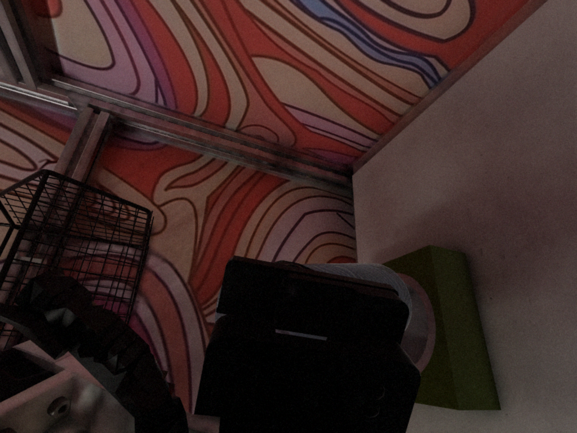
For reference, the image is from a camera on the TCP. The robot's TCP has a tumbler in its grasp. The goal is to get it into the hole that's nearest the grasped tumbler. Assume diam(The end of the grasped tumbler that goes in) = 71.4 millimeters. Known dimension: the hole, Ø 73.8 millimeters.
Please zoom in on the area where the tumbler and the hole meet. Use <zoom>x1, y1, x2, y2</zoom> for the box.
<zoom>270, 220, 460, 410</zoom>
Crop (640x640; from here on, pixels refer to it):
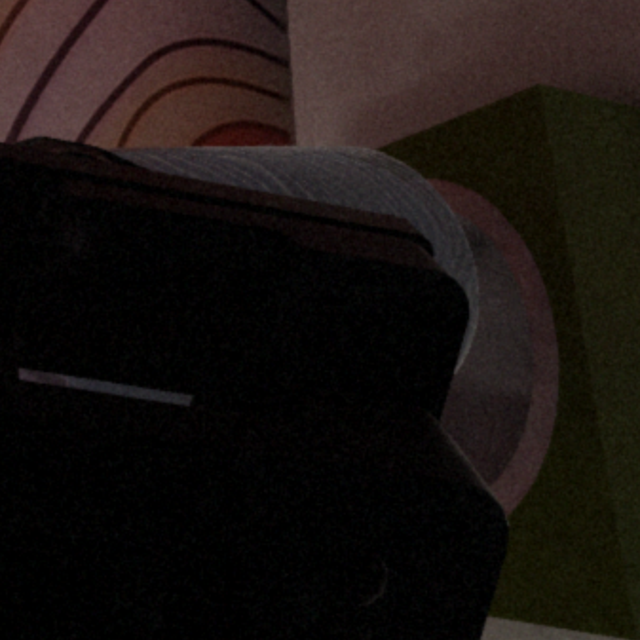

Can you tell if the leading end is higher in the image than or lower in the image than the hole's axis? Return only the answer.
higher

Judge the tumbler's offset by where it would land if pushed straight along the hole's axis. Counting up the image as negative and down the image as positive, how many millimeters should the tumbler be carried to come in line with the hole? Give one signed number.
+17.3 mm

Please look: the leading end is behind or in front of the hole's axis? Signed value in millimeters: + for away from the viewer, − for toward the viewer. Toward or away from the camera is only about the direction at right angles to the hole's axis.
8.2

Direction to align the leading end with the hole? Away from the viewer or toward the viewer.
toward

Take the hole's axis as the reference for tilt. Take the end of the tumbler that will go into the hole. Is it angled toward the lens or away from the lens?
Away from the lens

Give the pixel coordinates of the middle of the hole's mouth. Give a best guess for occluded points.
(421, 348)

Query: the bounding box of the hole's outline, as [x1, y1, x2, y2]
[333, 205, 533, 506]

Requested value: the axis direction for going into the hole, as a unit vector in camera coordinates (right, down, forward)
[0.92, 0.21, 0.33]

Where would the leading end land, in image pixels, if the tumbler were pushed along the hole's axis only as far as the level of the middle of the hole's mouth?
(402, 278)

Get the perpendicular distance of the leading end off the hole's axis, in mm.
19.1
